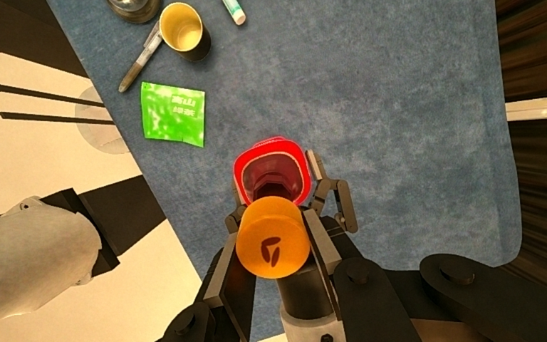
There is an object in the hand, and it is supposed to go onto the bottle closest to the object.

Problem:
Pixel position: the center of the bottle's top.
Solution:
(273, 200)

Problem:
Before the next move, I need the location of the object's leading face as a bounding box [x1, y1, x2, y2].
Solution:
[241, 195, 303, 250]

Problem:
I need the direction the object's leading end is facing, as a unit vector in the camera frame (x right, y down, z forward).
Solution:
[-0.02, -0.27, 0.96]

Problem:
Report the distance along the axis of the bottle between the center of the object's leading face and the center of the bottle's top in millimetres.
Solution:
18.7 mm

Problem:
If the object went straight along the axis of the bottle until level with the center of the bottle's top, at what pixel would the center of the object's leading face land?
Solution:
(272, 208)

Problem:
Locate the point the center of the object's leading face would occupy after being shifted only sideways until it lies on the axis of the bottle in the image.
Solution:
(273, 214)

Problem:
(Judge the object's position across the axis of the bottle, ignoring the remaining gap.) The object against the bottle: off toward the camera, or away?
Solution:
away
